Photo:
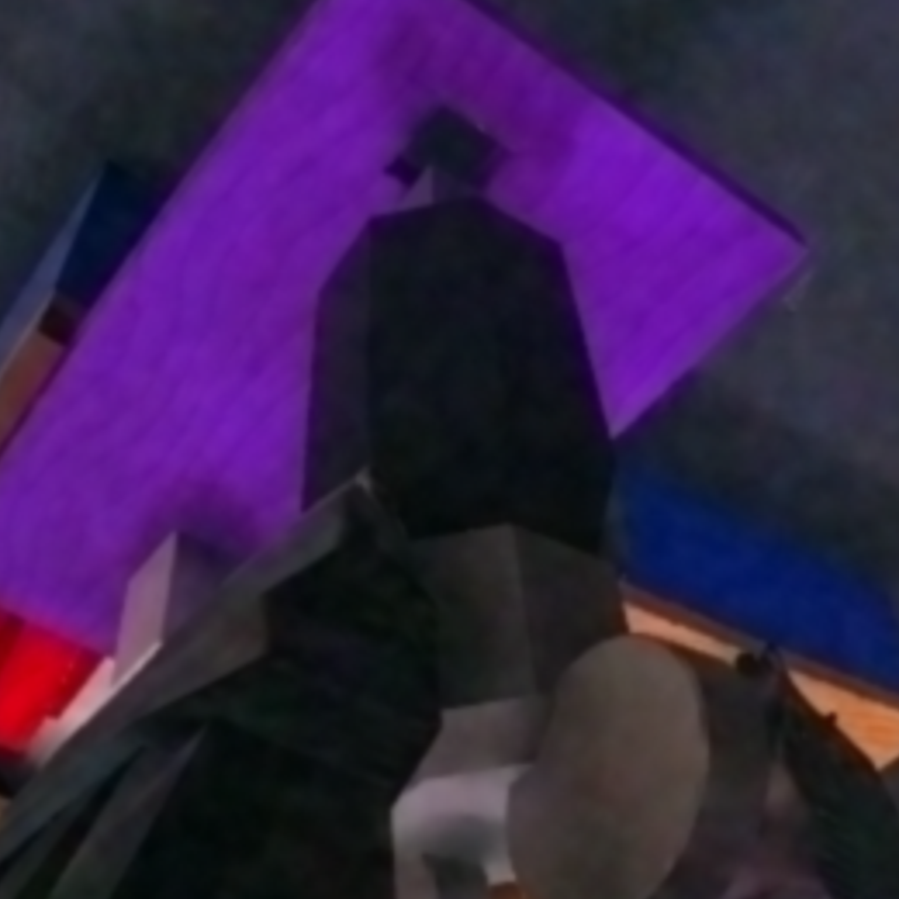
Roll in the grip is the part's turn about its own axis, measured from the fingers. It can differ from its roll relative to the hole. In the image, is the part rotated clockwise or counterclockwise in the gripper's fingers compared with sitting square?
counterclockwise
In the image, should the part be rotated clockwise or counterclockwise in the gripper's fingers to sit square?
clockwise
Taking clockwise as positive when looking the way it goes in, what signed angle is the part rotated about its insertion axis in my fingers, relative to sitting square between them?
-5°
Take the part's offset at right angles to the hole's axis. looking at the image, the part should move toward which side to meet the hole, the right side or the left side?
the right side
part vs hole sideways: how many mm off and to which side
1.7 mm, left
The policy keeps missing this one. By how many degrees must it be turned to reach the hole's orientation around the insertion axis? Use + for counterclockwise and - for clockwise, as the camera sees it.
-4°
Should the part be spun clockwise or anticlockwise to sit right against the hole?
clockwise
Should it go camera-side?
Yes.
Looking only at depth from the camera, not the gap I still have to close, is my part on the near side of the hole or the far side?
It's on the far side.
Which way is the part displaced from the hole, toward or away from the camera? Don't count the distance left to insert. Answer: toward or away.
away
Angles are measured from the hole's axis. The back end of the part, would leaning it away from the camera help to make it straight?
Yes
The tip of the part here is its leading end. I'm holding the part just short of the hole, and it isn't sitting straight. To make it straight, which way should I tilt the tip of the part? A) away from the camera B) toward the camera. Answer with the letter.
B
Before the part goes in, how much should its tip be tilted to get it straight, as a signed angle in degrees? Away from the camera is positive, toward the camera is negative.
-2°
